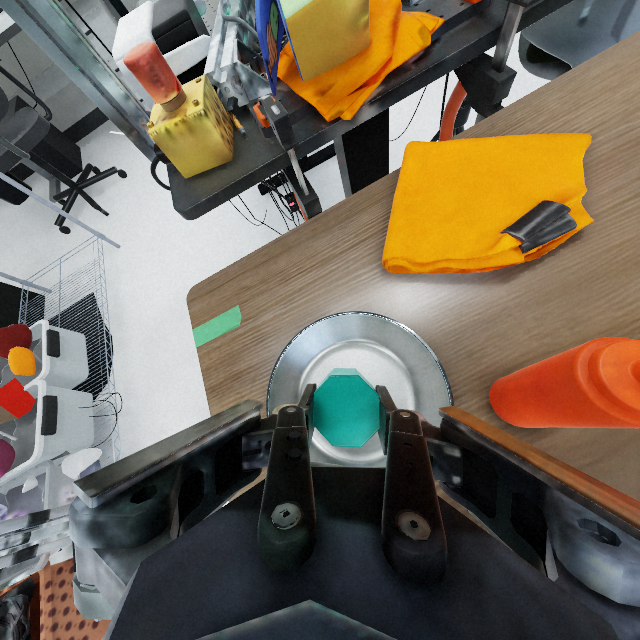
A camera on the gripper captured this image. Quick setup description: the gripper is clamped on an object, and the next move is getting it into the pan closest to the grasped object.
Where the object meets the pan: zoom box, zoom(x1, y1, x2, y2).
zoom(170, 250, 480, 560)
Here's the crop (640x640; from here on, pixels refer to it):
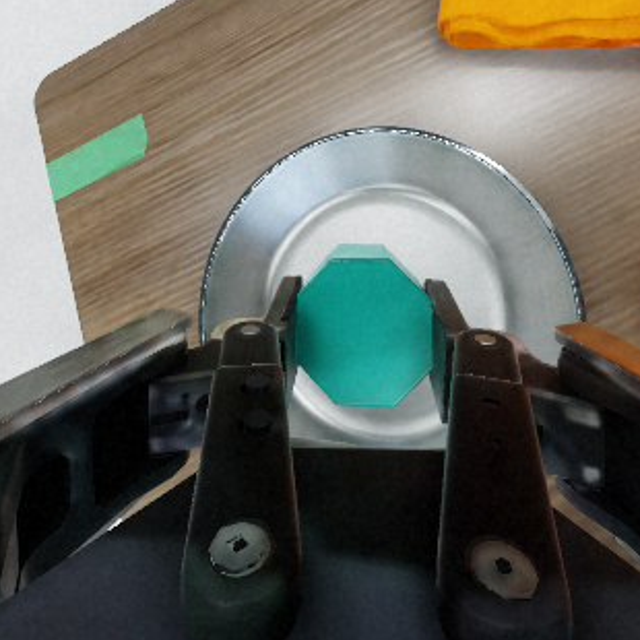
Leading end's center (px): (363, 299)
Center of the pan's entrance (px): (373, 303)
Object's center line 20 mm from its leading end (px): (363, 313)
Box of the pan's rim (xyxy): [205, 132, 576, 524]
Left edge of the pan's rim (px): (206, 304)
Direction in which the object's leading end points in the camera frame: [0.10, 0.10, 0.99]
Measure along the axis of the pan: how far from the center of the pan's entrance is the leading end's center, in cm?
Unclear from nearly end-on: roughly 0.10 to 2.10 cm. A look from the side would help.
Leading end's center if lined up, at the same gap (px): (369, 302)
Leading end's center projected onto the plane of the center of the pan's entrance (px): (366, 300)
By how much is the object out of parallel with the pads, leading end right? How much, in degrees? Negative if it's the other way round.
0
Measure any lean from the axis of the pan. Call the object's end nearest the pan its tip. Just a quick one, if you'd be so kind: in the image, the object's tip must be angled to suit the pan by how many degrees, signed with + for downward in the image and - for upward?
+14°
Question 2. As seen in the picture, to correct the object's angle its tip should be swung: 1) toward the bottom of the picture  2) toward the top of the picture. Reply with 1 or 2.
1
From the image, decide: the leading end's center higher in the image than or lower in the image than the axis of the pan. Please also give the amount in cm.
0.10 cm higher
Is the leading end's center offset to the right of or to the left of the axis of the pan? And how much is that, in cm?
0.23 cm left
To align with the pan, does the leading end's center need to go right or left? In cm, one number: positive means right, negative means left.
0.23
